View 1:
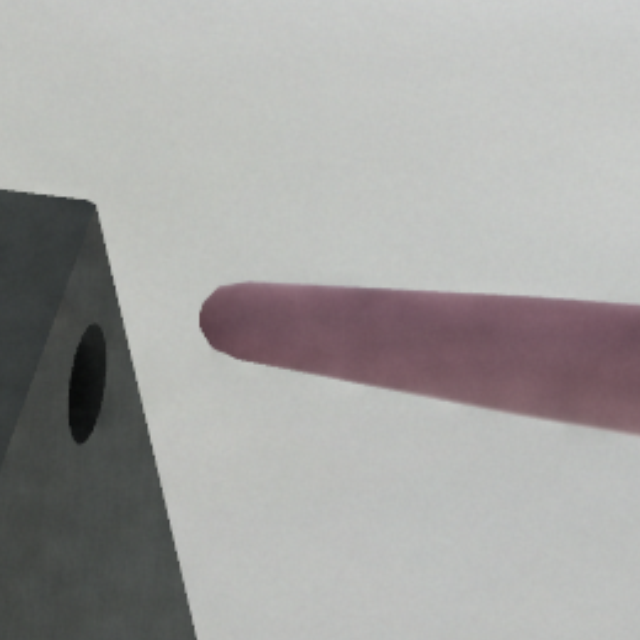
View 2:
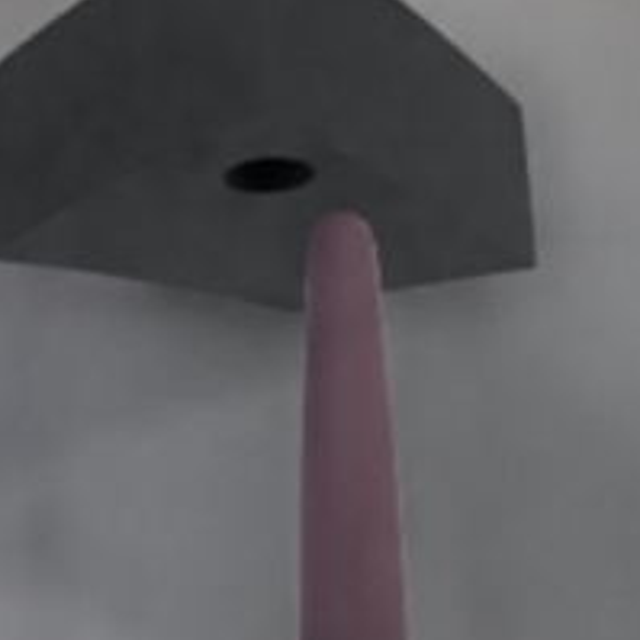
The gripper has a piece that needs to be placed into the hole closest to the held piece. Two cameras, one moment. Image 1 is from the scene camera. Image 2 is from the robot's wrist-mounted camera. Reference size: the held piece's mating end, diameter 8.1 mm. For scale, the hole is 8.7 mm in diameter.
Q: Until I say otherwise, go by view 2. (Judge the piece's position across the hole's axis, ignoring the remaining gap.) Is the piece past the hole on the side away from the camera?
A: No

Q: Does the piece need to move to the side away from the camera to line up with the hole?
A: Yes

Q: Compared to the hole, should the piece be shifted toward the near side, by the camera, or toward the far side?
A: Toward the far side, 4 mm.

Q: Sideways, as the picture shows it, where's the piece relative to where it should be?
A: Too far right

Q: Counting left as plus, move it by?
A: 6 mm
